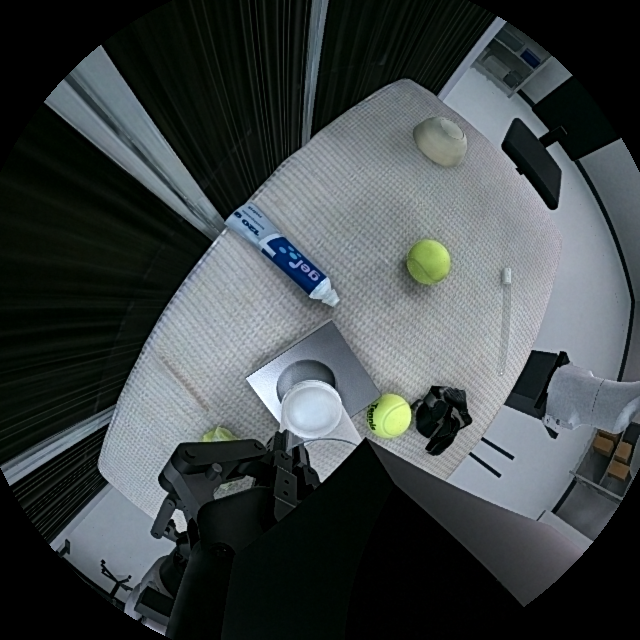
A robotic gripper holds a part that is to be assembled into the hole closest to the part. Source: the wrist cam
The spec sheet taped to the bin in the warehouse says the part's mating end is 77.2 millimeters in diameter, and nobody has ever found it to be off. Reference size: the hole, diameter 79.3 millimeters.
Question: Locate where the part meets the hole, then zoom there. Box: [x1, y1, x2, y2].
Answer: [240, 310, 420, 490]
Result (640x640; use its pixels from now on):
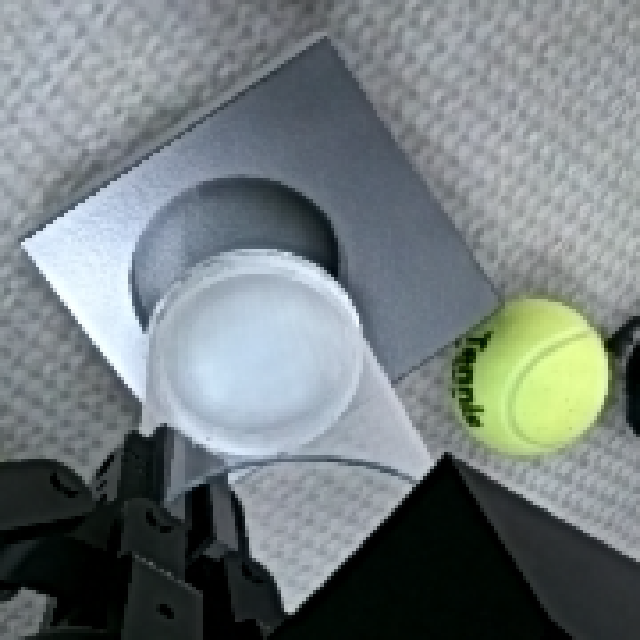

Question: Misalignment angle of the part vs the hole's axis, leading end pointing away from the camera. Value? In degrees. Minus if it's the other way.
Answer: -1

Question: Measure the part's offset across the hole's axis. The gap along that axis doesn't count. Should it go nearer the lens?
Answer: Yes

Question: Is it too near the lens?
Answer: No

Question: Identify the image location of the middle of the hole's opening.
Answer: (240, 283)

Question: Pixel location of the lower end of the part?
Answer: (254, 350)

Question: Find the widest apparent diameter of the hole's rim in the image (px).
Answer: 221

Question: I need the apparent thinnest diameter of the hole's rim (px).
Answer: 207

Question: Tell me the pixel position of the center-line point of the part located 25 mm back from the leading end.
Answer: (259, 379)

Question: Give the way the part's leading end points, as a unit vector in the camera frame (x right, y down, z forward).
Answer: [-0.10, -0.04, 0.99]

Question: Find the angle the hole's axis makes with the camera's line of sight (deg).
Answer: 18

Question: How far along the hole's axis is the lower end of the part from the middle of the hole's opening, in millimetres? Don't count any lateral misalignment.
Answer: Can't tell exactly from this far: roughly 0 to 15 mm. A closer look would settle it.

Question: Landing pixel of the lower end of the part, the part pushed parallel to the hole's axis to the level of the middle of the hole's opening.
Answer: (252, 342)
